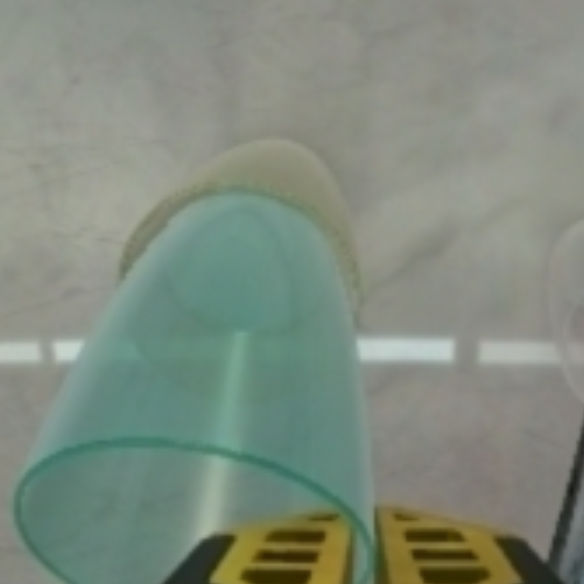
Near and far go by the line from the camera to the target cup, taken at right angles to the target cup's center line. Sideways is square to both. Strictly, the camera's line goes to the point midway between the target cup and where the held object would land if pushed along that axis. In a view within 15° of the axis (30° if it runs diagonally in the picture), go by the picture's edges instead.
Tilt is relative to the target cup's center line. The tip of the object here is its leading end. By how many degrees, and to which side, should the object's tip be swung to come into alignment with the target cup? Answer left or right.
5 degrees, right
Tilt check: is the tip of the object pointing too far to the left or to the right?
left
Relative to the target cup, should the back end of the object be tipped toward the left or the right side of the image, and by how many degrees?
Toward the left side, 5 degrees
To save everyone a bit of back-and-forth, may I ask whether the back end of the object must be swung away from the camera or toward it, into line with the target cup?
Toward
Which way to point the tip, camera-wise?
Away from the camera.
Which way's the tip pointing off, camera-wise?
Toward the camera.
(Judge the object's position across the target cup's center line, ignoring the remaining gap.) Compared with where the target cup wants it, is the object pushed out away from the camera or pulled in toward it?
Pulled in
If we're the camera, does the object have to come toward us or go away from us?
away from us
